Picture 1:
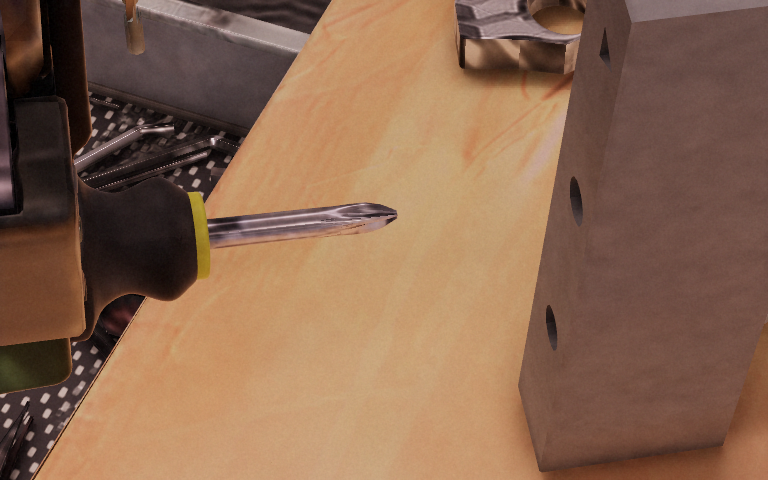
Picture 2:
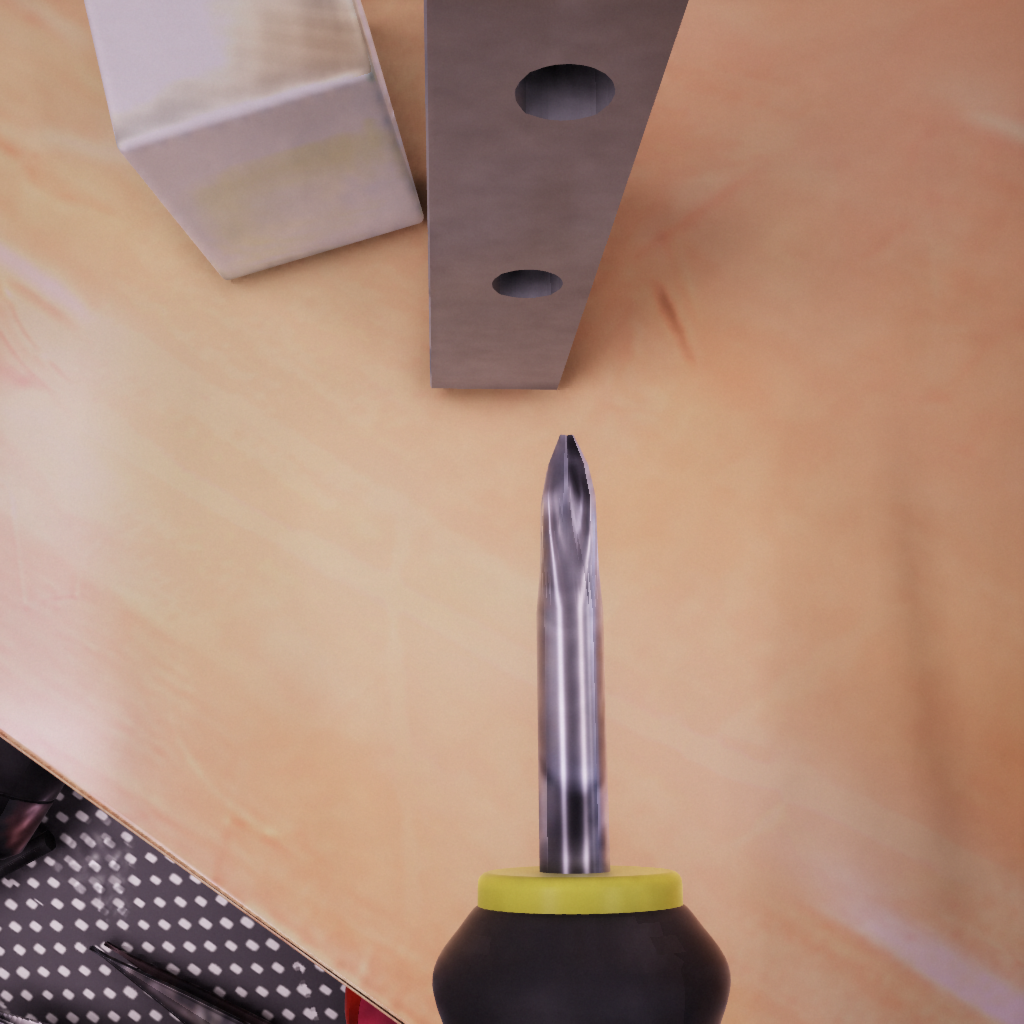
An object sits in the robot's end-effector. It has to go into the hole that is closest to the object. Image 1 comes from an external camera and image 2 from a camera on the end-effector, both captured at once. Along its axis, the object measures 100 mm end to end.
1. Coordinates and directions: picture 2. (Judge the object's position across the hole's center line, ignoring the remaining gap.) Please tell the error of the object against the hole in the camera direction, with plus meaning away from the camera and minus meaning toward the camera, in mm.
-3 mm
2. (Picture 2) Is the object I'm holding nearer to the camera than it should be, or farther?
It's nearer than it should be.
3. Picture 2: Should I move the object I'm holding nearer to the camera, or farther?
I should move it farther.
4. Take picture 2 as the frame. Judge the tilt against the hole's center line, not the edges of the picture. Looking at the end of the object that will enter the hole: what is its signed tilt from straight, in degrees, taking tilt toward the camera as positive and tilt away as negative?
-2.1°
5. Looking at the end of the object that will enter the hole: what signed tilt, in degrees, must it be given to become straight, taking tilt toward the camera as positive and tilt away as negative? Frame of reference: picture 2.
2.1°
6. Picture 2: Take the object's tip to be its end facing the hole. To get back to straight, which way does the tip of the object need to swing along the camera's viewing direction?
Toward the camera
